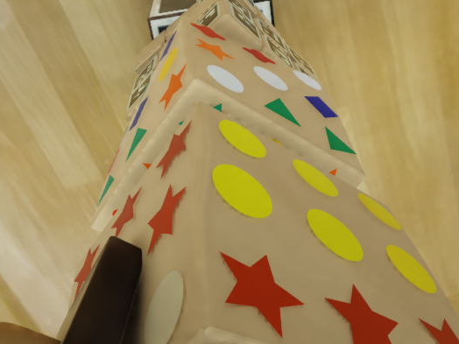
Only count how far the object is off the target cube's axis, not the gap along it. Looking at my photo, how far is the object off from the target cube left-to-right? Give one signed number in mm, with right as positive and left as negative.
+0.9 mm
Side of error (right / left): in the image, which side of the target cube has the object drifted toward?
Right
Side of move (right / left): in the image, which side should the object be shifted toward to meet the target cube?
Left
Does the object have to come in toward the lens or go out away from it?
out
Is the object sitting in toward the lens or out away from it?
in
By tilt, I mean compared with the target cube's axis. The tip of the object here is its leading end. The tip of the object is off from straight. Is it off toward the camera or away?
toward
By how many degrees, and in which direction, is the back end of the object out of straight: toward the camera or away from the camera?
3°, away from the camera
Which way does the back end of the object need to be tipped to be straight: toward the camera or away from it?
The back end needs to be tipped toward the camera.
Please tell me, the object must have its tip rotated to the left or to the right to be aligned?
To the right.
